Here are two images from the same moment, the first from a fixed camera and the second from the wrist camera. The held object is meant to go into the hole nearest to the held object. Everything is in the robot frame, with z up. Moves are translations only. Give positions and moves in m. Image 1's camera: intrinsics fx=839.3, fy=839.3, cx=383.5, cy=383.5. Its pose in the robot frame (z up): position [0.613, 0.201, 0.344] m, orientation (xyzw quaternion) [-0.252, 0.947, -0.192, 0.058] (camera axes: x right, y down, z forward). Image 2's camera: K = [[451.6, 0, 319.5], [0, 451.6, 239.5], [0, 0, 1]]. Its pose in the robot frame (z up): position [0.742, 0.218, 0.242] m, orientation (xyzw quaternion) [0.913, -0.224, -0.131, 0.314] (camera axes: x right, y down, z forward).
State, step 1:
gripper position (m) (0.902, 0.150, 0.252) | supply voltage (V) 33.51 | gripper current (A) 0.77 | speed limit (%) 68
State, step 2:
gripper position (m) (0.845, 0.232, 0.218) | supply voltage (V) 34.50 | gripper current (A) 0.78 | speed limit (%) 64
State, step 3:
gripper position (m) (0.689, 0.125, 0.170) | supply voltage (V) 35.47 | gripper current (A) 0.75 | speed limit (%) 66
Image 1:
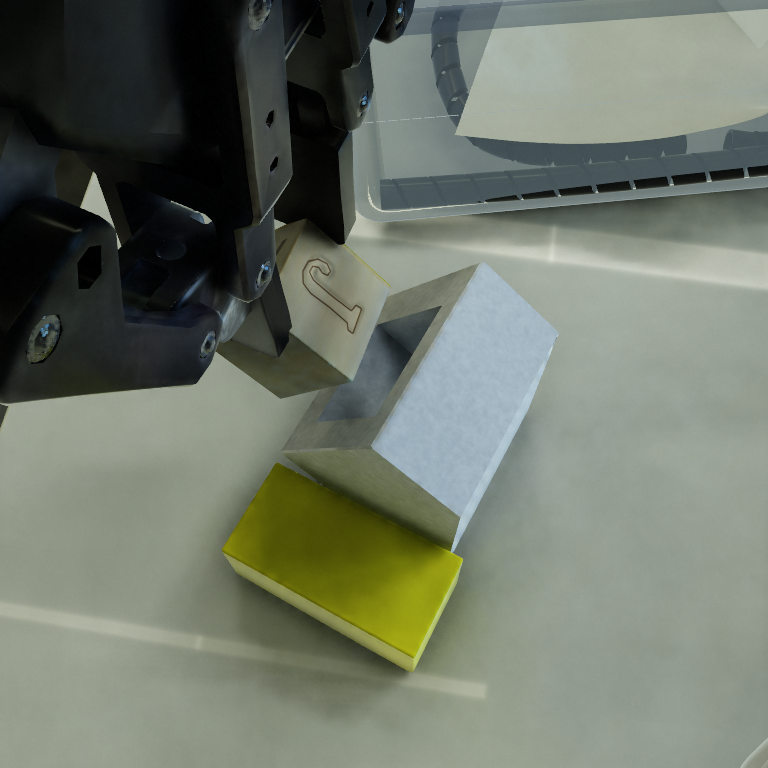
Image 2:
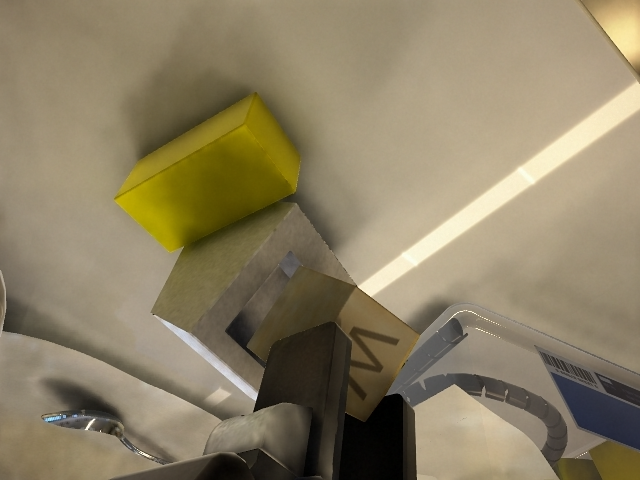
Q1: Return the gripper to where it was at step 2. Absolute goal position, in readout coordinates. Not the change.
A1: (0.845, 0.232, 0.218)

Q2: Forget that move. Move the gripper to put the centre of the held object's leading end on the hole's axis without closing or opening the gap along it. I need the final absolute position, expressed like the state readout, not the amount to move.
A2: (0.690, 0.122, 0.169)
